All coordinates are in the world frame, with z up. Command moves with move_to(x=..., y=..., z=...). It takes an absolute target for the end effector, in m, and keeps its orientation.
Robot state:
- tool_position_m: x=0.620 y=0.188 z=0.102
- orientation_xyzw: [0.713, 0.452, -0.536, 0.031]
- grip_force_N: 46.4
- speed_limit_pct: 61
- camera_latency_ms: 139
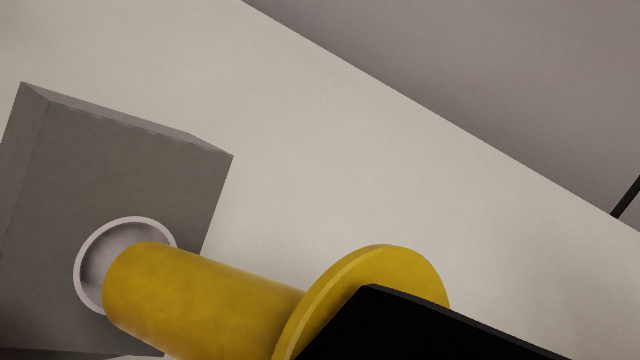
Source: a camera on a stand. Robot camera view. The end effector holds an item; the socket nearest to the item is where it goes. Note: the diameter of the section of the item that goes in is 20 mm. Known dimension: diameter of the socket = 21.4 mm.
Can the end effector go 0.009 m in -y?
move_to(x=0.620, y=0.179, z=0.102)
